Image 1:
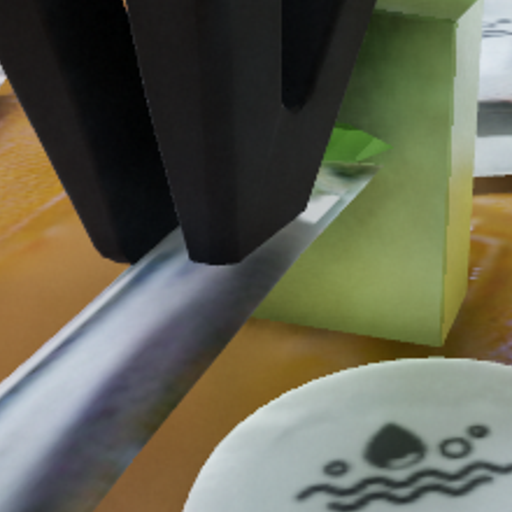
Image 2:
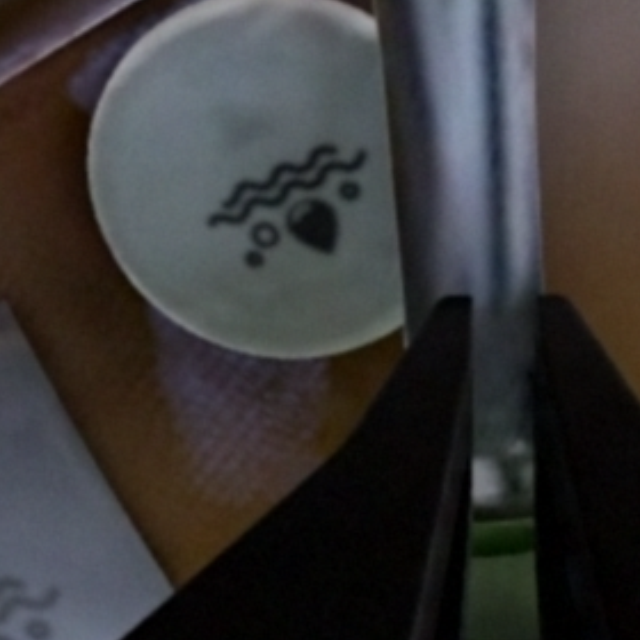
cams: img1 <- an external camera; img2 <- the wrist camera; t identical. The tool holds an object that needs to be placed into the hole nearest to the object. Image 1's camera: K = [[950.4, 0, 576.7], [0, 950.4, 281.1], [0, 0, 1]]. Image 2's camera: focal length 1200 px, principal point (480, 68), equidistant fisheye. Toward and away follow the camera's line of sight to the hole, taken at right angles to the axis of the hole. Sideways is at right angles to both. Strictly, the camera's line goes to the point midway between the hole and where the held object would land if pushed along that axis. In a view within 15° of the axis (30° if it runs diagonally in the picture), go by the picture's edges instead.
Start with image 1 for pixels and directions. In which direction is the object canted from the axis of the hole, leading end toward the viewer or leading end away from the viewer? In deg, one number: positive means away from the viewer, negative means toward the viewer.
0.0
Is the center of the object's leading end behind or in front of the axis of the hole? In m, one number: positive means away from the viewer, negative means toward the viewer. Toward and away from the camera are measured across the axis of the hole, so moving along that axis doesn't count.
0.0017
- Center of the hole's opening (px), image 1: (315, 140)
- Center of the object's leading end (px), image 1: (314, 158)
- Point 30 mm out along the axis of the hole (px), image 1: (191, 260)
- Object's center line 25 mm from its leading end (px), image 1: (217, 257)
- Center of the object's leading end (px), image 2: (489, 528)
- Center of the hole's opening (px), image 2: (487, 541)
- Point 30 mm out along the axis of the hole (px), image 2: (472, 298)
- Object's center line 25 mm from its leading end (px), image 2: (476, 330)
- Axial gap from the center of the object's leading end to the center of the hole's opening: 0.0002 m
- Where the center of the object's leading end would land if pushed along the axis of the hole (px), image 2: (489, 529)
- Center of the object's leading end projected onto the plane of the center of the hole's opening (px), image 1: (314, 157)
